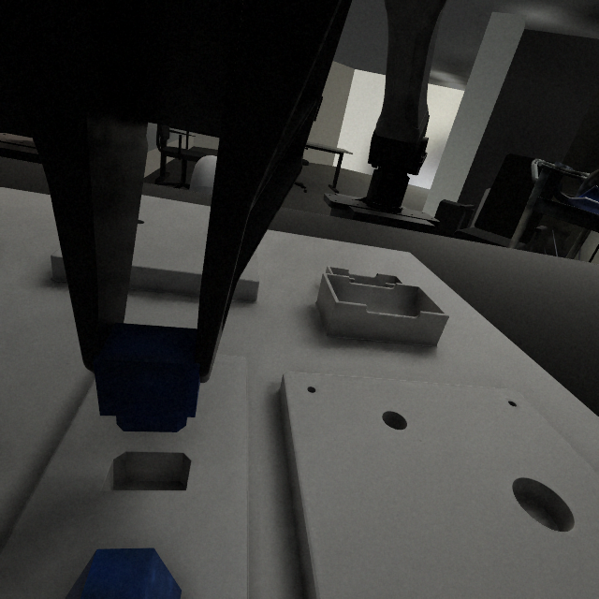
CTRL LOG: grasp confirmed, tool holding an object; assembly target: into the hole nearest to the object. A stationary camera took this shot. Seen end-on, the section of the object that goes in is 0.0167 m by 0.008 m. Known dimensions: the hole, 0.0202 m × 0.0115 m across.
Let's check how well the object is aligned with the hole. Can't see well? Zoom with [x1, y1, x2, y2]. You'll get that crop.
[20, 310, 290, 580]
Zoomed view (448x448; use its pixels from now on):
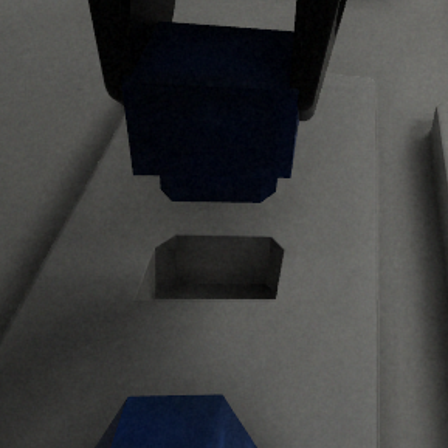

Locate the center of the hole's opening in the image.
(215, 265)

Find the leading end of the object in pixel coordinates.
(221, 180)

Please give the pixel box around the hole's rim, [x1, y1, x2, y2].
[136, 235, 282, 299]

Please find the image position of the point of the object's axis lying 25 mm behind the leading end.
(221, 58)

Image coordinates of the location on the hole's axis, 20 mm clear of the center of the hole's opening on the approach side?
(218, 172)

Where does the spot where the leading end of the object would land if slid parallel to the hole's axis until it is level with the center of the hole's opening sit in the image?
(219, 245)

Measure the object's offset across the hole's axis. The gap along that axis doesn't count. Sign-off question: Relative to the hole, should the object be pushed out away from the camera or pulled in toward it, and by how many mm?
In toward the camera, 3.8 mm

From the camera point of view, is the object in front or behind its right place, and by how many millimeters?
Behind, 3.8 mm

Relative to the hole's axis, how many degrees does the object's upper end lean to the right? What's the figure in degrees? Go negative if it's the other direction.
-1

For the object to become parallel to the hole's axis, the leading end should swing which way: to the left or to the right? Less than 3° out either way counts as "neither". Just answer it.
neither

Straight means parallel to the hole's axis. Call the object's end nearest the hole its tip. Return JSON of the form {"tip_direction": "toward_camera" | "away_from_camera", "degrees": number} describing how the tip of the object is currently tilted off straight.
{"tip_direction": "away_from_camera", "degrees": 6}

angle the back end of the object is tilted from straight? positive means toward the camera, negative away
+6°

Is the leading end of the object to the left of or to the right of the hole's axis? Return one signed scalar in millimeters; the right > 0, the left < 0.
0.4

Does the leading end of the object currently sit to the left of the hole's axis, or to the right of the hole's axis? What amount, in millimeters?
Right, 0.4 mm
